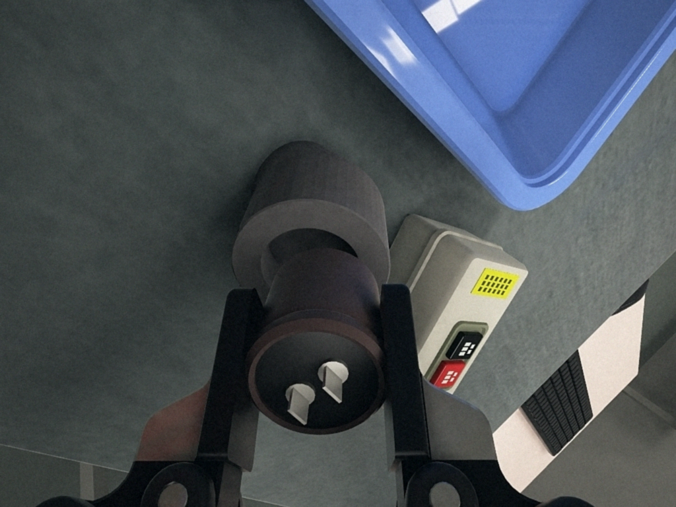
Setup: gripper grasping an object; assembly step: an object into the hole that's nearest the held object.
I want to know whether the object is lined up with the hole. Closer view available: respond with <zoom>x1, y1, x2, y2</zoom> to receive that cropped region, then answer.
<zoom>150, 110, 500, 460</zoom>
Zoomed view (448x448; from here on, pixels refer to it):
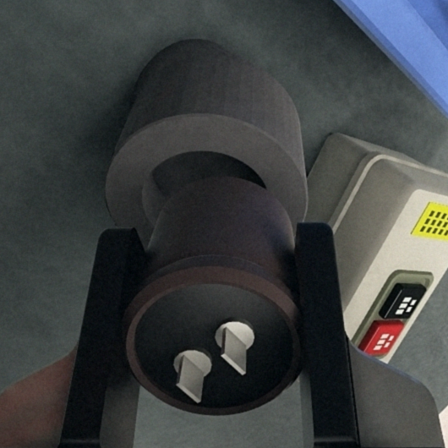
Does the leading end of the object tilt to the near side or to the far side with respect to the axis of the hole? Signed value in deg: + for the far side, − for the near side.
12.9
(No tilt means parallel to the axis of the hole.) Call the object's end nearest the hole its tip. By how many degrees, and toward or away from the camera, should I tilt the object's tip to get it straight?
12.9 degrees, toward the camera.
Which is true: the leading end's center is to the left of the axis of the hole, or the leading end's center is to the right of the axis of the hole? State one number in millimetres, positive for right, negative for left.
5.6
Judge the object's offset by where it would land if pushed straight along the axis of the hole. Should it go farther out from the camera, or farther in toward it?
Farther out from the camera, 3.4 mm.
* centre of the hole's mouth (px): (205, 204)
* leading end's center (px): (224, 236)
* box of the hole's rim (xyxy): [141, 151, 269, 249]
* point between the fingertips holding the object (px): (218, 245)
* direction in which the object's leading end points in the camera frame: [0.02, -0.41, 0.91]
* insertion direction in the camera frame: [0.03, -0.61, 0.79]
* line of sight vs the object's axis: 30.5°
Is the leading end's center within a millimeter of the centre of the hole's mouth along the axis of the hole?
no
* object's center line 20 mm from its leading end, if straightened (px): (218, 301)
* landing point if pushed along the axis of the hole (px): (227, 196)
